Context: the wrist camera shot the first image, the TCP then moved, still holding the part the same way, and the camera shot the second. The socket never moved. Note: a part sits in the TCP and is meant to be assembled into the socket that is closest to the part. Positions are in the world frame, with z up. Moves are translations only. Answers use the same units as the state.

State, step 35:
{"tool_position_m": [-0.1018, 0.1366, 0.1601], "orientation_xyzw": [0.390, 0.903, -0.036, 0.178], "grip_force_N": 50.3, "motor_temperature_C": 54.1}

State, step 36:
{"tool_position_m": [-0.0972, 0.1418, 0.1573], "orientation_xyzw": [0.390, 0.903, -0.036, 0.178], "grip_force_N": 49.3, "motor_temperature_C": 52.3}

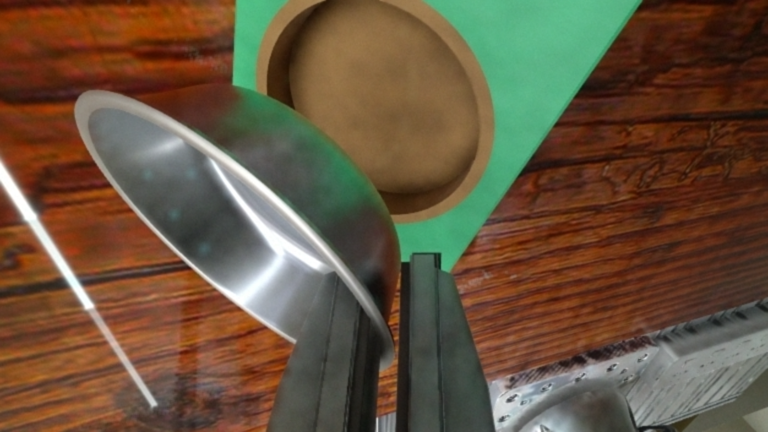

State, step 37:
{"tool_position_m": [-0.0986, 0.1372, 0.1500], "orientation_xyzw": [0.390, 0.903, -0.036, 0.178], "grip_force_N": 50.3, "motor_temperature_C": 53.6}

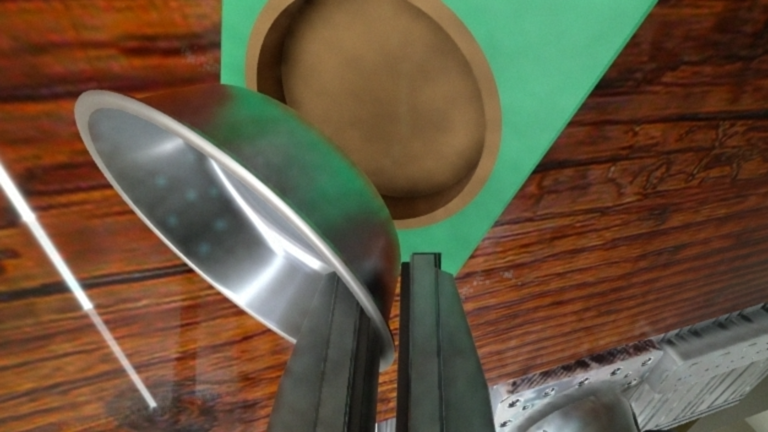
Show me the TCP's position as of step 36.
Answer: [-0.0972, 0.1418, 0.1573]
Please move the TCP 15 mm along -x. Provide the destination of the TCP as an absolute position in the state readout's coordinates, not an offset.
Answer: [-0.1136, 0.1372, 0.1500]
